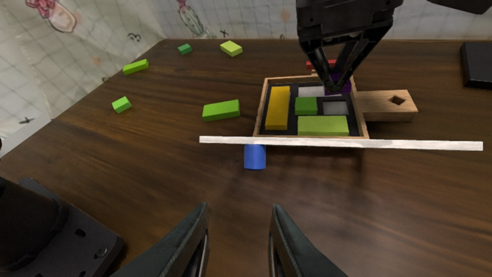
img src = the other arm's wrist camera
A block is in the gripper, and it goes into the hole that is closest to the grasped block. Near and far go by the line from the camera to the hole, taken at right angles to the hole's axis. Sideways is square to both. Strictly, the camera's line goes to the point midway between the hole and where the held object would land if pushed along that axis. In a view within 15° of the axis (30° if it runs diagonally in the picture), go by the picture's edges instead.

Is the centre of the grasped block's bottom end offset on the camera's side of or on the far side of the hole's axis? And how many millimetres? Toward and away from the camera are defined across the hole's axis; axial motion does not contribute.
camera's side, 6.6 mm
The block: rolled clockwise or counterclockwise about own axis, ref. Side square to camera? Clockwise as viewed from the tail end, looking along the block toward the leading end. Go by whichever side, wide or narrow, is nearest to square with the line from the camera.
counterclockwise
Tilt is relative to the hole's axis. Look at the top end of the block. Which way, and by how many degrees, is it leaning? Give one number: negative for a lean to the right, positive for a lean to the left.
+6°
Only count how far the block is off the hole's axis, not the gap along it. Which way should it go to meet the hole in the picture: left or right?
Right
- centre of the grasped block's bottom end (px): [335, 87]
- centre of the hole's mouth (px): [335, 106]
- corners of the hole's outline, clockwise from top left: [322, 99], [346, 99], [349, 114], [323, 114]
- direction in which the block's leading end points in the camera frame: [0.29, 0.64, 0.72]
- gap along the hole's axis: 35.2 mm
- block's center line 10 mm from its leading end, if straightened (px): [337, 80]
